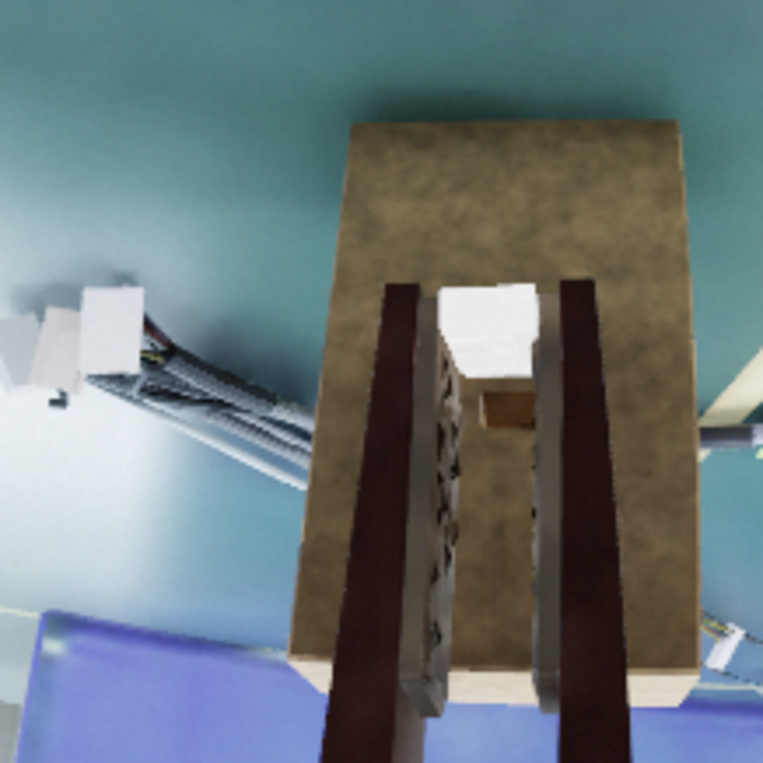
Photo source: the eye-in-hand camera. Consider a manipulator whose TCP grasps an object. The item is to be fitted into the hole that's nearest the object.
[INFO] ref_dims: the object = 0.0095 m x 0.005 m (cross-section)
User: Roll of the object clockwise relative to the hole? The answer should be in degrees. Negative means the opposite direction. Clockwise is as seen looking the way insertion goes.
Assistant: -3

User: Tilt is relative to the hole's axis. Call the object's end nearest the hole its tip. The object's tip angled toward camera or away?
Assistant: away

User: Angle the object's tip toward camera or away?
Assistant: toward

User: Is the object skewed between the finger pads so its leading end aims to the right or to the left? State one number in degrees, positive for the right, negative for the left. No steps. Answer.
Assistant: 0

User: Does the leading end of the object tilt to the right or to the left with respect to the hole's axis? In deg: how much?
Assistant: right, 2°

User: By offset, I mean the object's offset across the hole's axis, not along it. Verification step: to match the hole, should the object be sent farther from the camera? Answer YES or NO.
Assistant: YES

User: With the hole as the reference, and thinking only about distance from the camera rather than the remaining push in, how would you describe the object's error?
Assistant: Closer to the camera than the target

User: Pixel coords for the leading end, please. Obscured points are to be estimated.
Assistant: (499, 356)

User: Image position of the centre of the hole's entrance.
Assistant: (516, 409)

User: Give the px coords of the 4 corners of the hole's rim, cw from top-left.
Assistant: (481, 390), (553, 391), (552, 429), (479, 428)

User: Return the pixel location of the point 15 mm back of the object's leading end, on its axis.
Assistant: (491, 323)

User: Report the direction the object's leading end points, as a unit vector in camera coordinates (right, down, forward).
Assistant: [0.19, 0.33, 0.93]

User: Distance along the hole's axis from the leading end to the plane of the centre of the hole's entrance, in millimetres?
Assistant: 30.2 mm

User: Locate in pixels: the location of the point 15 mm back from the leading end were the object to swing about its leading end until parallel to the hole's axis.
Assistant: (493, 292)

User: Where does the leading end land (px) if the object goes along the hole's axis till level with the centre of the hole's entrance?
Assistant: (508, 451)

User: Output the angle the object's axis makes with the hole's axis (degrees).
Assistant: 13°

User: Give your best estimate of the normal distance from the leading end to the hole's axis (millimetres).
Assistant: 6.3 mm
